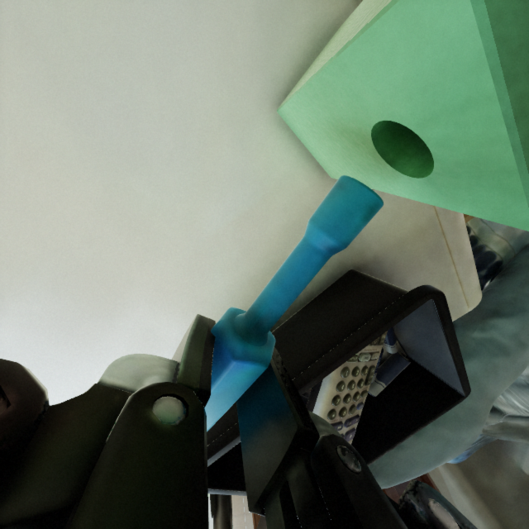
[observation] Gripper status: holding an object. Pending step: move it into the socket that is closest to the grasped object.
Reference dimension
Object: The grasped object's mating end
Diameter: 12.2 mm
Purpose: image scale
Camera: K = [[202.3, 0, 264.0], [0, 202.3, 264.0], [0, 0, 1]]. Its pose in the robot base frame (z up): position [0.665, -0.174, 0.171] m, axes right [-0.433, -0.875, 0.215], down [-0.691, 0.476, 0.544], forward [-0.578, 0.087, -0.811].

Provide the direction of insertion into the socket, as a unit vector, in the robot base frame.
[0.35, -0.94, 0.00]
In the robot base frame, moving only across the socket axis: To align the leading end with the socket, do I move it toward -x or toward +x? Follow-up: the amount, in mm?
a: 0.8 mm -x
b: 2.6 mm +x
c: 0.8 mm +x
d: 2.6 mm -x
b
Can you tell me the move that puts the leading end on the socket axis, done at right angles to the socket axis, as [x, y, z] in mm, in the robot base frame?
[2.6, 1.0, 3.3]
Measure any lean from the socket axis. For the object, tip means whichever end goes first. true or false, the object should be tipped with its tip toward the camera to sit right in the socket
false
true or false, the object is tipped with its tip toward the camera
true
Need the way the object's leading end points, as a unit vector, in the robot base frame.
[0.48, -0.88, -0.03]
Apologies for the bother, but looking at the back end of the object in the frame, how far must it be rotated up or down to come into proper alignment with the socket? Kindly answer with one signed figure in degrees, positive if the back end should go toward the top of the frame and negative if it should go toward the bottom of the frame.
+8°
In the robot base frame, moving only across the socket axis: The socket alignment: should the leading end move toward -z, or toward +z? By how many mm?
+z, 3.3 mm
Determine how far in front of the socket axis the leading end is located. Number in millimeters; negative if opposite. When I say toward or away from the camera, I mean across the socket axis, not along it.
-4.3
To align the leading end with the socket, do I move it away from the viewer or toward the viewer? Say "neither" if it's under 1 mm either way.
Toward
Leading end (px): (362, 189)
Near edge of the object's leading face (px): (367, 185)
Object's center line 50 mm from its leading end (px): (251, 327)
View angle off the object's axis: 79°
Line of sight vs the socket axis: 65°
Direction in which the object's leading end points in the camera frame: [0.55, -0.76, -0.33]
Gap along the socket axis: 8.5 mm
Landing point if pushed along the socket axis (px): (392, 159)
